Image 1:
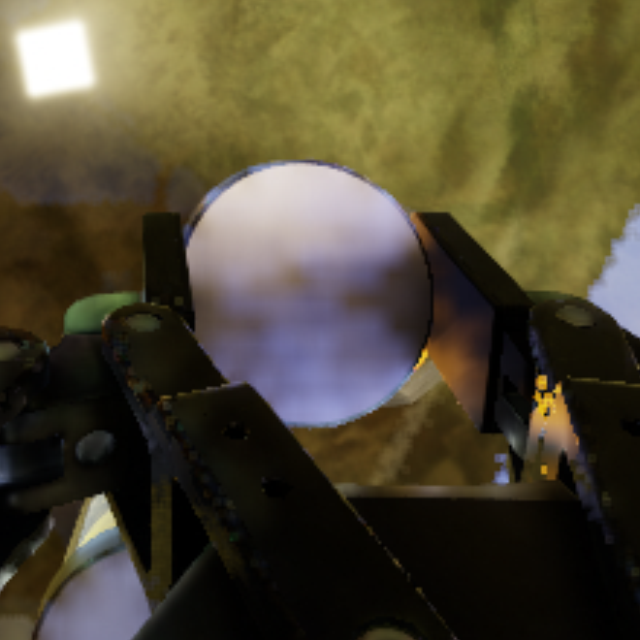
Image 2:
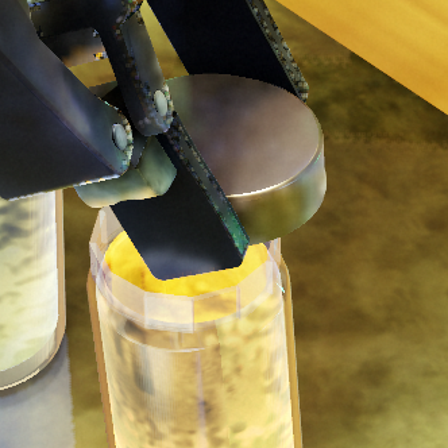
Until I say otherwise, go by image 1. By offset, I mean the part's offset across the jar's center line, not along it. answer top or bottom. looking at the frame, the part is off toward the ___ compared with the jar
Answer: top
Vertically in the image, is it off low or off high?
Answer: High
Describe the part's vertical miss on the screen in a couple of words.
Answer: Too far up
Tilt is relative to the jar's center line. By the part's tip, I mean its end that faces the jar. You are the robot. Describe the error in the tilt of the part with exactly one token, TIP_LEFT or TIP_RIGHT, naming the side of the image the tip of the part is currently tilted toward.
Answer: TIP_RIGHT
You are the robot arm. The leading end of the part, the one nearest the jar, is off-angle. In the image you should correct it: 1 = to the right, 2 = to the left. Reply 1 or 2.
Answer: 2
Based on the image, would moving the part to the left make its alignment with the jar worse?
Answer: Yes
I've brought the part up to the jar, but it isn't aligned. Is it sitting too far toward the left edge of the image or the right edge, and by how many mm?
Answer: The left edge, 15 mm
